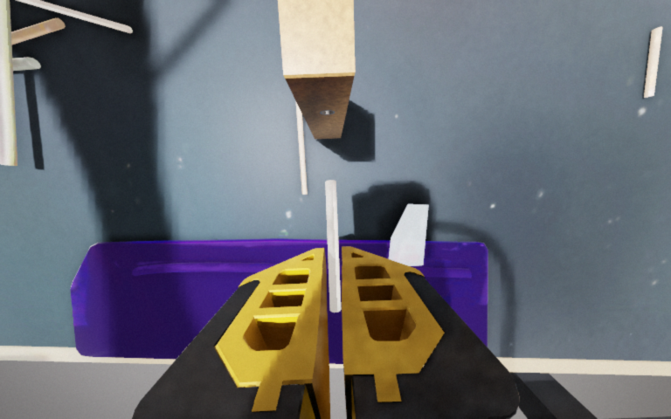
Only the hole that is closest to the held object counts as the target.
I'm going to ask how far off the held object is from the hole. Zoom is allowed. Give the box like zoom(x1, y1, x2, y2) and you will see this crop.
zoom(220, 60, 430, 270)
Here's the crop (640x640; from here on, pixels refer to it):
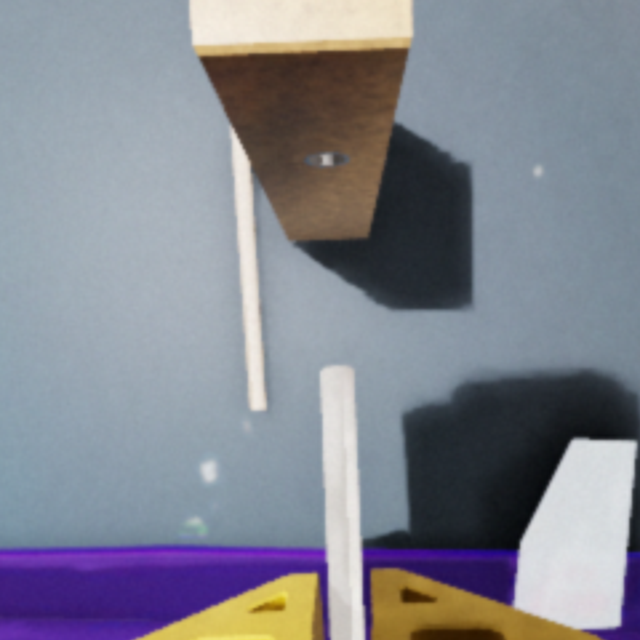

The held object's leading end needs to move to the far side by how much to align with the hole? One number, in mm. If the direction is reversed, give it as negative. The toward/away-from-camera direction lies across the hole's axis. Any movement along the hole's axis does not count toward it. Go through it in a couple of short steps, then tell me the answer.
Leading end at [337, 369], hole at [327, 159]
Gap along the axis ≈ 31.0 mm
Pushed straight in, it lands at [327, 148]
Its miss has a component of 11.1 px to the near side
Scale that way ≈ 2.12 px/mm
Offset = 11.1 / 2.12 = 5.2 mm
=> +5.2

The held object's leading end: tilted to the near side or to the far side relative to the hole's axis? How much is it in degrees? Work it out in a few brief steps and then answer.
If it were straight, the held object would be seen about 91° from end-on
It's seen about 78° from end-on
Its rear end leans 91 - 78 = 13° to the near side, so its leading end points to the far side
=> Far side, 13 degrees

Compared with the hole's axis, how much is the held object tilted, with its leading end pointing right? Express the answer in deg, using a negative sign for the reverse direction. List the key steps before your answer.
Leading end at [337, 369]
30 mm back along its center line: [344, 570]
If it were straight, that would be at [345, 560]
The difference has a component of 1.5 px left
At about 6.57 px/mm, that's 1.5 / 6.57 = 0.2 mm
Its rear end leans asin(0.2 / 30) = 0° that way
=> 0
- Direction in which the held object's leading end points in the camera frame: [-0.04, -1.00, 0.07]
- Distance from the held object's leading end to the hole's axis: 5.3 mm
